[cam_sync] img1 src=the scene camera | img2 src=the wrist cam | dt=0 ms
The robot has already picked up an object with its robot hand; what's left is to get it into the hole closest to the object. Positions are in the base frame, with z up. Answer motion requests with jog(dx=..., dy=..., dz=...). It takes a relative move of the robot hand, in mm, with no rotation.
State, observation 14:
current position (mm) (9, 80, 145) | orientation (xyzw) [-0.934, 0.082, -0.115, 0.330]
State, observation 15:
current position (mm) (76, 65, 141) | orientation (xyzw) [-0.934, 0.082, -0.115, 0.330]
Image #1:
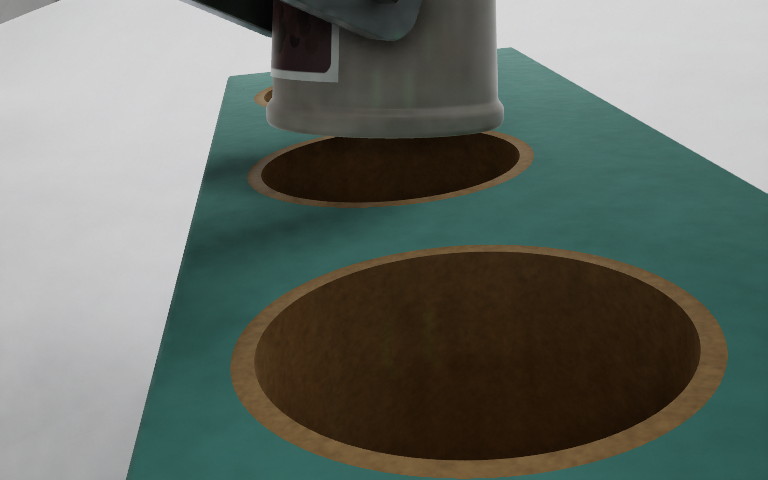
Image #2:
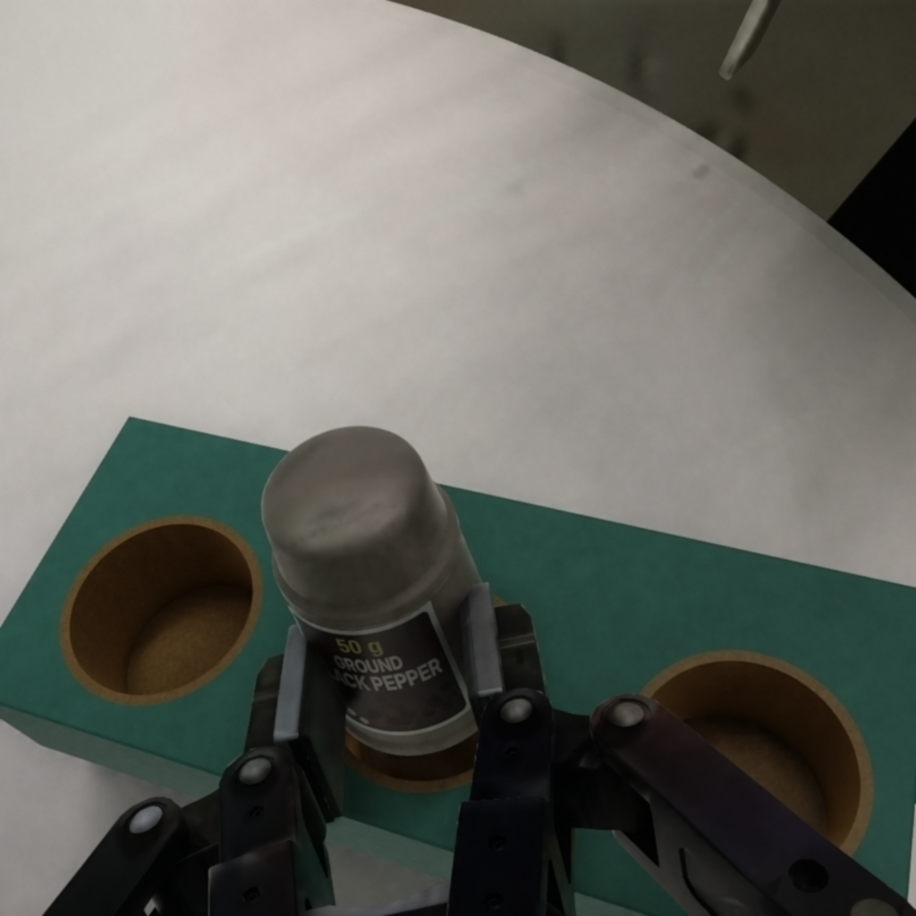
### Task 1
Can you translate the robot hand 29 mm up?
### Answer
jog(dx=0, dy=0, dz=29)

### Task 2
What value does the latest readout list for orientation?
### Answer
[-0.934, 0.082, -0.115, 0.330]

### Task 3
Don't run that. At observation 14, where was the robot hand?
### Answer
(9, 80, 145)
